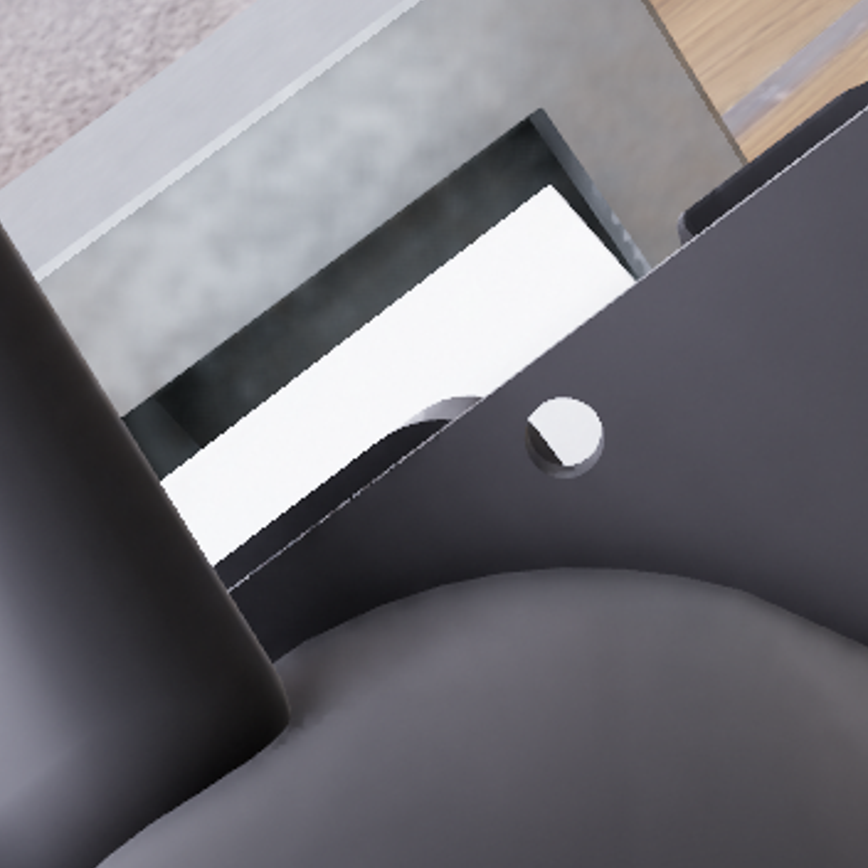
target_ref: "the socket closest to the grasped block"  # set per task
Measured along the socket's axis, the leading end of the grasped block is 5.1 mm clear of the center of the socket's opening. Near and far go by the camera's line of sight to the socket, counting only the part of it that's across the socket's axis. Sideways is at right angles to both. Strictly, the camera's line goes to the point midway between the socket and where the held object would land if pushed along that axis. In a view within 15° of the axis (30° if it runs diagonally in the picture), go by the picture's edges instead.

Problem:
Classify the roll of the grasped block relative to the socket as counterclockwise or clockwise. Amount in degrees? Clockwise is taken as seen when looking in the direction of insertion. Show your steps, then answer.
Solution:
Across its leading end, its midline runs from (298, 632) to (670, 348)
Matched to the socket, that would run from (295, 629) to (672, 351)
So it's rolled about 1° counterclockwise
=> 1° counterclockwise
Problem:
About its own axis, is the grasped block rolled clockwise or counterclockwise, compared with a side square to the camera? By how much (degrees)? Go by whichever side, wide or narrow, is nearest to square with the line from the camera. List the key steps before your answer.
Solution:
Across its leading end, its midline runs from (298, 632) to (670, 348)
Square to the camera, that would run from (273, 604) to (687, 380)
So it's rolled about 11° counterclockwise
=> 11° counterclockwise
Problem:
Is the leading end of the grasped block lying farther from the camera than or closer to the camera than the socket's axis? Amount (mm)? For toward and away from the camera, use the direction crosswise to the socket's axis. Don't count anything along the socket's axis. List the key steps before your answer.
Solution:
Leading end at (484, 490), socket at (474, 448)
Gap along the axis ≈ 5.1 mm
Pushed straight in, it lands at (474, 471)
Its miss has a component of 20.9 px farther from the camera
Scale that way ≈ 6.09 px/mm
Offset = 20.9 / 6.09 = 3.4 mm
=> 3.4 mm farther
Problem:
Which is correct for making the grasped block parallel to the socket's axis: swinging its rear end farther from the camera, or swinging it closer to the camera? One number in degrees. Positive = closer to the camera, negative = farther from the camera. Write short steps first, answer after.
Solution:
If it were straight, the grasped block would be seen about 34° from end-on
It's seen about 40° from end-on
Its rear end leans 40 - 34 = 6° farther from the camera, so its leading end points closer to the camera
=> 6
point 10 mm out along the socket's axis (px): (493, 485)
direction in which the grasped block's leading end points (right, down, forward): [-0.31, -0.40, 0.86]
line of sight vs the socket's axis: 33°
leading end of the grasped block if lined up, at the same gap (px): (483, 466)
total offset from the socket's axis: 3.7 mm
